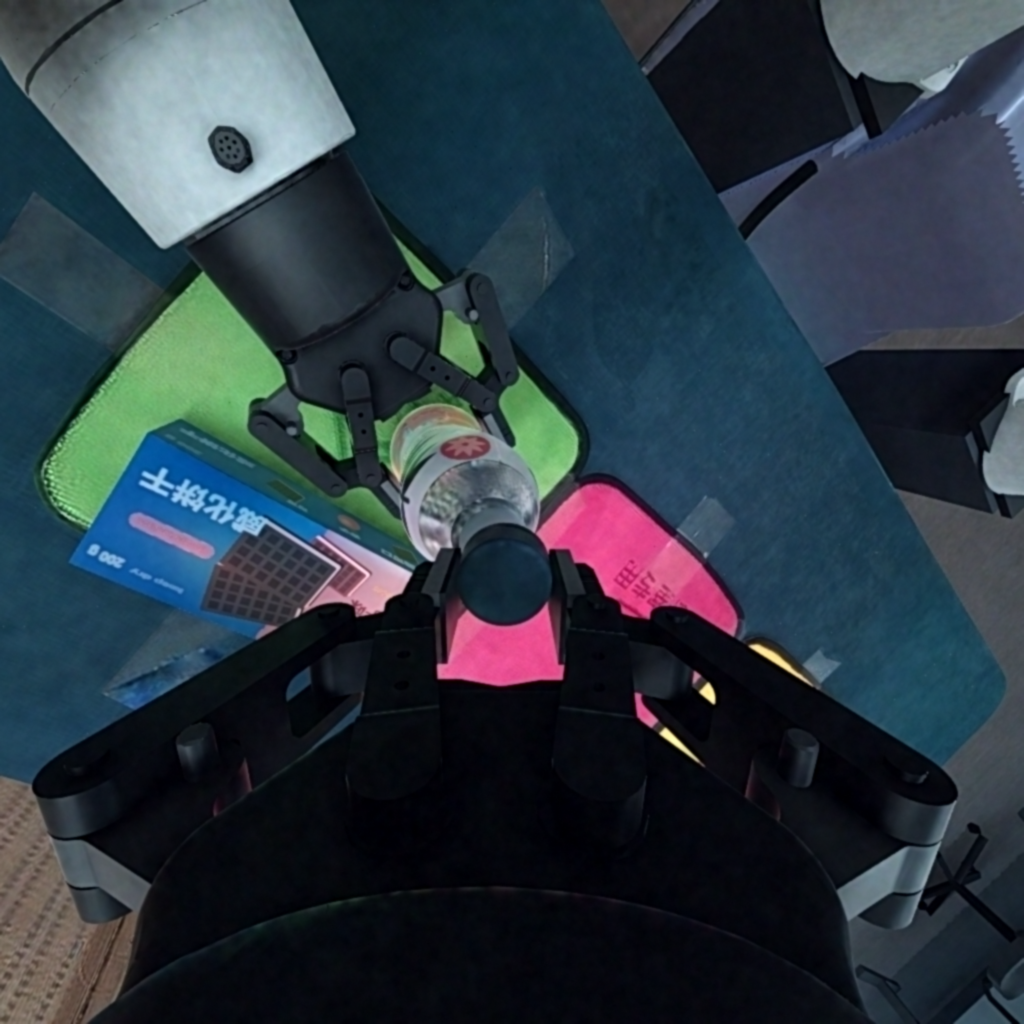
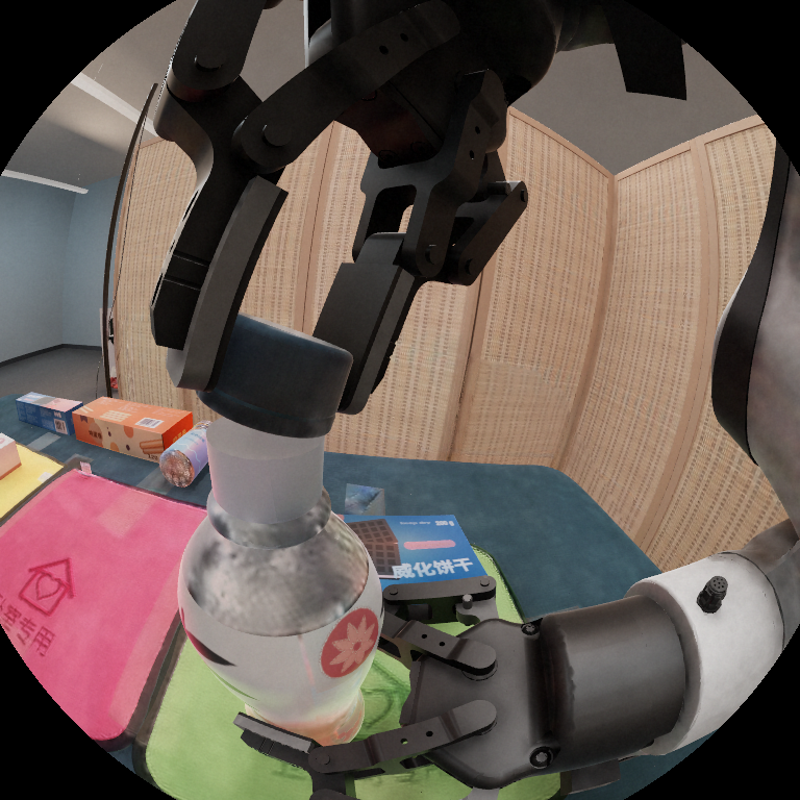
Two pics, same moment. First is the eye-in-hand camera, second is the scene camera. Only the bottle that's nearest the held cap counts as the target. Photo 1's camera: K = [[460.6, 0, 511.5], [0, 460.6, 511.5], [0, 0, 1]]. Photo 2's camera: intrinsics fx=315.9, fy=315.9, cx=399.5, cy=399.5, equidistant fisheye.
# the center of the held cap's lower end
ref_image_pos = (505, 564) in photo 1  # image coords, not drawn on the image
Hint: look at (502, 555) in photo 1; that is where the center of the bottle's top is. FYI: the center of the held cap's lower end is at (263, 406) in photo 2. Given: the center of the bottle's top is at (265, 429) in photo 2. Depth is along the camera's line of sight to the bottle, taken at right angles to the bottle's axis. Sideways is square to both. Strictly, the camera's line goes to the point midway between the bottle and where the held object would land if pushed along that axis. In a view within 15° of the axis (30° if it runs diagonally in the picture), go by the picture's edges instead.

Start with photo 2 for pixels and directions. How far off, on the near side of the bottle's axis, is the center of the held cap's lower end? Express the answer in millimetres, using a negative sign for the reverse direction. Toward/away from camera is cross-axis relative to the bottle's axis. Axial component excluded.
-1.5
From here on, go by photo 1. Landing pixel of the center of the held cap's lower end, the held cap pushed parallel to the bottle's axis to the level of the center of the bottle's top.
(501, 559)
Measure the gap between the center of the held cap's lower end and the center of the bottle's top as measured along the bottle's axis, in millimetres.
4.9
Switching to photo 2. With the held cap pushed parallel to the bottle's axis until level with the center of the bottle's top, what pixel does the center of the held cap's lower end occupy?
(263, 427)
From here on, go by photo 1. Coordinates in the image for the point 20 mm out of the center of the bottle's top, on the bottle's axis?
(517, 579)
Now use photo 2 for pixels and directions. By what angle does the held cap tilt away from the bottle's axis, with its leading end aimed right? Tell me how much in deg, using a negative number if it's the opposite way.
-16
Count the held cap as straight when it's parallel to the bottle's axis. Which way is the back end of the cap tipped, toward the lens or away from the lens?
Away from the lens
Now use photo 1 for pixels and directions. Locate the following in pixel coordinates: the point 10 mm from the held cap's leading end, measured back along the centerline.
(504, 575)
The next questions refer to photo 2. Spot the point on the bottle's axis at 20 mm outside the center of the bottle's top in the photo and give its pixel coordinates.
(268, 338)
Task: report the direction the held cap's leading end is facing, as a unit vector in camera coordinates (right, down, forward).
[-0.37, 0.92, 0.12]
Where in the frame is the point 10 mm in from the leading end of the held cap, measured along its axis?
(277, 363)
